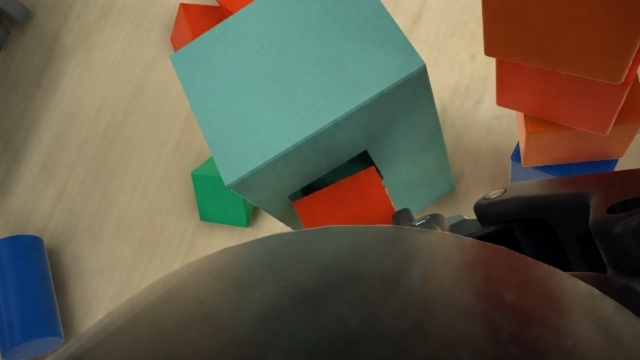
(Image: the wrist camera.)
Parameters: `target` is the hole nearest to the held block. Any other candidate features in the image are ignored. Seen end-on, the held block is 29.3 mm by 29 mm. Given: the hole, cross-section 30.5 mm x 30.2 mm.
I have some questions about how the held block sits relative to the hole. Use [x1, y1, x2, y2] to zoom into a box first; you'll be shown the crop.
[220, 100, 420, 300]
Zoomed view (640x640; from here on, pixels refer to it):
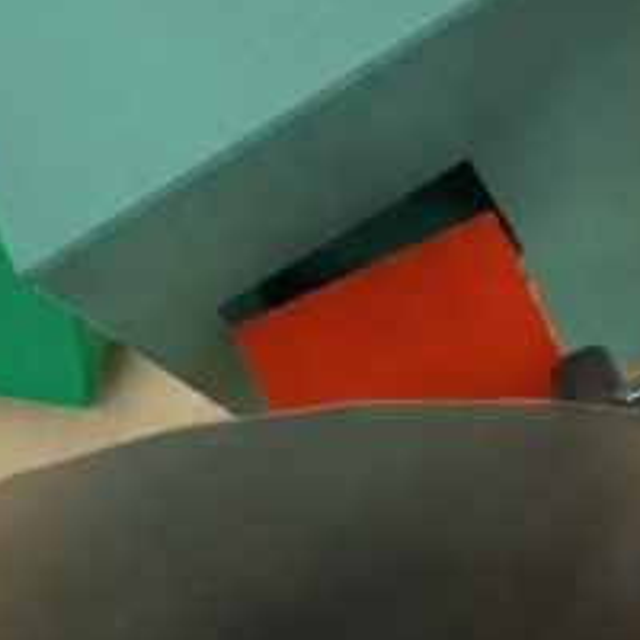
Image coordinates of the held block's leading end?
(394, 310)
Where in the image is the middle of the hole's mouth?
(379, 279)
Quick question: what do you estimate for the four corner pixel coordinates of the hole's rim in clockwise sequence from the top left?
(213, 310), (468, 158), (525, 251), (304, 382)
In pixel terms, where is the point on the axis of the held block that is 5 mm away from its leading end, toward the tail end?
(410, 350)
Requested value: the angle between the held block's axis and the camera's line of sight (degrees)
68.3 degrees
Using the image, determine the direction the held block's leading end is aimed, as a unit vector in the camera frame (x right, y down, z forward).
[-0.33, -0.85, 0.41]
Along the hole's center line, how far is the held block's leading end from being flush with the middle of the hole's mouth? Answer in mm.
4 mm
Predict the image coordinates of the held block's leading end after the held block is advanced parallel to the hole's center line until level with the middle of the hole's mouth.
(377, 279)
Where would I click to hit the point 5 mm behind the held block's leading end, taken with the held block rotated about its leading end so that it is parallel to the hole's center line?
(414, 348)
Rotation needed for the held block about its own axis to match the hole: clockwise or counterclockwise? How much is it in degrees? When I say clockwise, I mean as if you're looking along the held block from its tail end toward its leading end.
counterclockwise, 1.9 degrees
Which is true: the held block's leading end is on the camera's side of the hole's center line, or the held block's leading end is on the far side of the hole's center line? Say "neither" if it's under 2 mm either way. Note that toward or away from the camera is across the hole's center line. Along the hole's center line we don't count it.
neither
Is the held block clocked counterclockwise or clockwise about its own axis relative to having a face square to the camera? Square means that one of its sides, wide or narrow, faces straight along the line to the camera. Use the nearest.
counterclockwise
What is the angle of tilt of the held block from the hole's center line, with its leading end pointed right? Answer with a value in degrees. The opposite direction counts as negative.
6.0
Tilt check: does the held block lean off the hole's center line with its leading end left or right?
right
